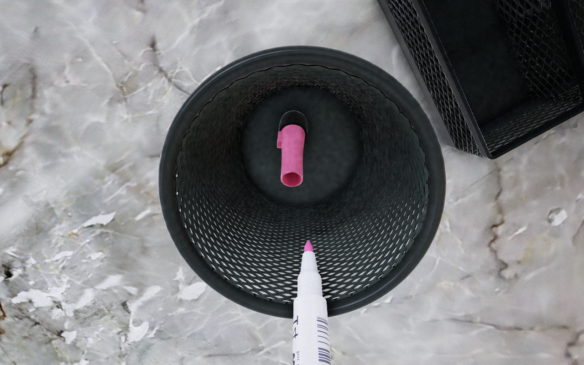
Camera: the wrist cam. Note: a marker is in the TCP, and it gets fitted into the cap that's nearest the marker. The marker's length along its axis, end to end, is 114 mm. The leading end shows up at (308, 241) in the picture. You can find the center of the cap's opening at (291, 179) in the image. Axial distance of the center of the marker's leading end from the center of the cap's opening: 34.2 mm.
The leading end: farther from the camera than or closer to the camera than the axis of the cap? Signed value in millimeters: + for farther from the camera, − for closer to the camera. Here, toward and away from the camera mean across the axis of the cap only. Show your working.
Leading end at (308, 241), cap at (291, 179)
Gap along the axis ≈ 34.2 mm
Pushed straight in, it lands at (306, 179)
Its miss has a component of 0.1 px closer to the camera
Scale that way ≈ 1.45 px/mm
Offset = 0.1 / 1.45 = 0.1 mm
Final answer: -0.1
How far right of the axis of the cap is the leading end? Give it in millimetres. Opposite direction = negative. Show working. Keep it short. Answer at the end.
Leading end at (308, 241), cap at (291, 179)
Gap along the axis ≈ 34.2 mm
Pushed straight in, it lands at (306, 179)
Its miss has a component of 14.7 px right
Scale that way ≈ 2.07 px/mm
Offset = 14.7 / 2.07 = 7.1 mm
Final answer: 7.1
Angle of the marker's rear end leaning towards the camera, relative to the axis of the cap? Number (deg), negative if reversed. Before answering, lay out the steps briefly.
If it were straight, the marker would be seen about 58° from end-on
It's seen about 54° from end-on
Its rear end leans 58 - 54 = 4° closer to the camera, so its leading end points farther from the camera
Final answer: 4
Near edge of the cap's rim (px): (291, 172)
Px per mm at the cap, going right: 2.1
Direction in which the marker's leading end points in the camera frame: [0.02, -0.66, 0.75]
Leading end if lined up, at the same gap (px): (290, 241)
